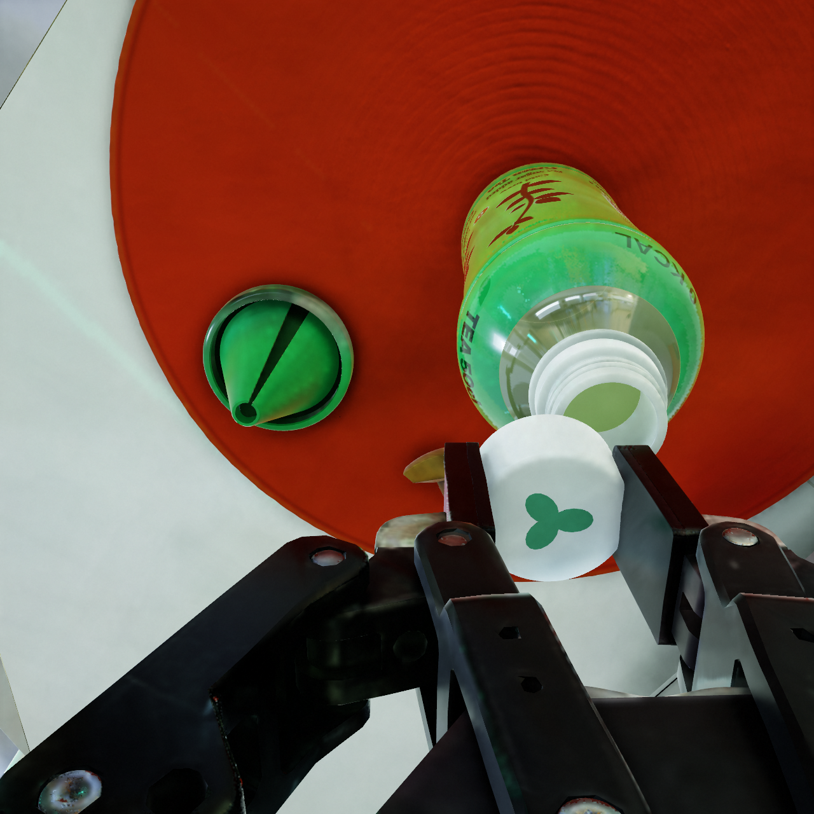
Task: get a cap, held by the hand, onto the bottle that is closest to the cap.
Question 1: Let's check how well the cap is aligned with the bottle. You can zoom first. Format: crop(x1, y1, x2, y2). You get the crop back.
crop(434, 280, 814, 660)
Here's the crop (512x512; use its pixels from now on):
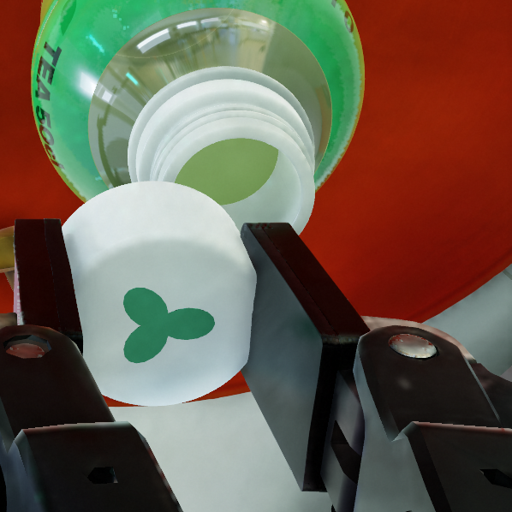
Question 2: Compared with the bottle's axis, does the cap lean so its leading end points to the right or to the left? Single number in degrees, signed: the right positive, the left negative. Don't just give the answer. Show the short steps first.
Leading end at (144, 266)
10 mm back along its center line: (154, 300)
If it were straight, that would be at (150, 297)
The difference has a component of 3.4 px to the right
At about 6.85 px/mm, that's 3.4 / 6.85 = 0.5 mm
Its rear end leans asin(0.5 / 10) = 3° that way, so its leading end points to the left
Answer: -3
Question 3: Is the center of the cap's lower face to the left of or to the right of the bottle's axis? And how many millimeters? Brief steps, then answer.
Leading end at (144, 266), bottle at (236, 198)
Gap along the axis ≈ 13.4 mm
Pushed straight on, it lands at (138, 228)
Its miss has a component of 102.3 px to the left
Scale that way ≈ 6.18 px/mm
Offset = 102.3 / 6.18 = 16.6 mm
Answer: left, 16.6 mm
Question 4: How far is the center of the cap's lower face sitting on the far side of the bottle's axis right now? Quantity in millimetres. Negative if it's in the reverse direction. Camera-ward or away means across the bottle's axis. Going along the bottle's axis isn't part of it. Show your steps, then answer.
Leading end at (144, 266), bottle at (236, 198)
Gap along the axis ≈ 13.4 mm
Pushed straight on, it lands at (138, 228)
Its miss has a component of 4.7 px further from the camera
Scale that way ≈ 5.49 px/mm
Offset = 4.7 / 5.49 = 0.9 mm
Answer: 0.9
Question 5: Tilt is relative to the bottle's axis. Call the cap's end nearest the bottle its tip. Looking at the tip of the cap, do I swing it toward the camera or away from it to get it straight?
Away
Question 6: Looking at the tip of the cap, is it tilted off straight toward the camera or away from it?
Toward
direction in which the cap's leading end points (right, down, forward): [0.00, -0.44, 0.90]
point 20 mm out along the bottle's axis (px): (257, 254)
